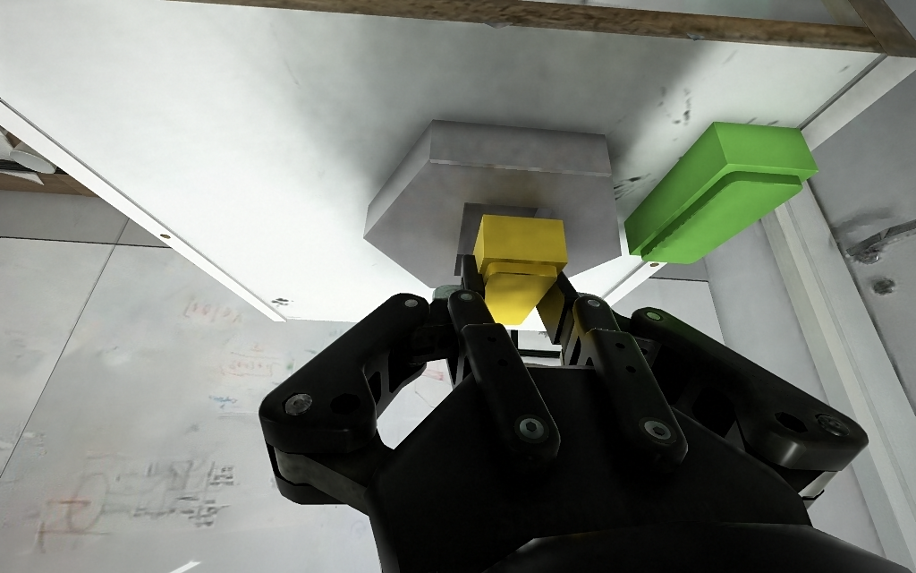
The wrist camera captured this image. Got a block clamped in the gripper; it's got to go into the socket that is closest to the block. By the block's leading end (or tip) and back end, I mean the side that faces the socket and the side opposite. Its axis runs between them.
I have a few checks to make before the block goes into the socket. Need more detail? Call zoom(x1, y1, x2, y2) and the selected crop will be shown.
zoom(370, 100, 630, 360)
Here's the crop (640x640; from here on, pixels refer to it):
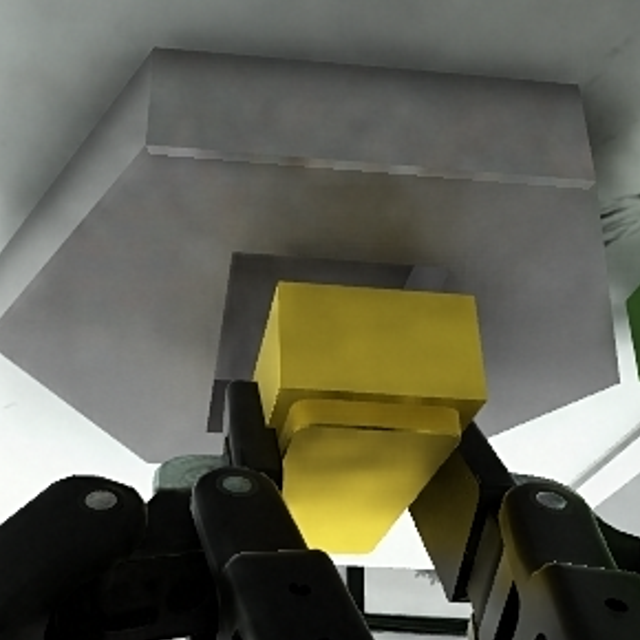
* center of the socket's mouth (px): x=307, y=364
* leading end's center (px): x=334, y=386
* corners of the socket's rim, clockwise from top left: x=232, y=251, x=451, y=268, x=358, y=441, x=206, y=432
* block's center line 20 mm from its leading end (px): x=338, y=482
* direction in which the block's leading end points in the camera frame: [0.02, -0.91, 0.42]
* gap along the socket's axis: 7.0 mm
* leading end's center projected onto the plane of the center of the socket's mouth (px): x=333, y=355
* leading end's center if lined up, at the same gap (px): x=307, y=395
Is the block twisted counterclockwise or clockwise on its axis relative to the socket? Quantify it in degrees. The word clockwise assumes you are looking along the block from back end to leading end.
clockwise, 1.1°
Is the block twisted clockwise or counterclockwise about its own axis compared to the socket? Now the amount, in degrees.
clockwise, 1.1°
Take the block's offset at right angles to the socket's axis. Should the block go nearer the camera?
No
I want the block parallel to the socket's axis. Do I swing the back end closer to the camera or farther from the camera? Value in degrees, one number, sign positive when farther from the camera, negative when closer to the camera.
+0.8
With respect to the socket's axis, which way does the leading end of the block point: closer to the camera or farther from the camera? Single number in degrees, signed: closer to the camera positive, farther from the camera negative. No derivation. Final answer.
-0.8
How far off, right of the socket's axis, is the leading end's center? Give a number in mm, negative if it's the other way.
+5.2
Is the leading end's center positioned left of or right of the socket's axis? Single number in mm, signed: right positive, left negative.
+5.2
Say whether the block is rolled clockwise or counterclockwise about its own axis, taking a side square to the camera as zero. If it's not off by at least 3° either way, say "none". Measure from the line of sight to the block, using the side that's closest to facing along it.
clockwise
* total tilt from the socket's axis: 1.2°
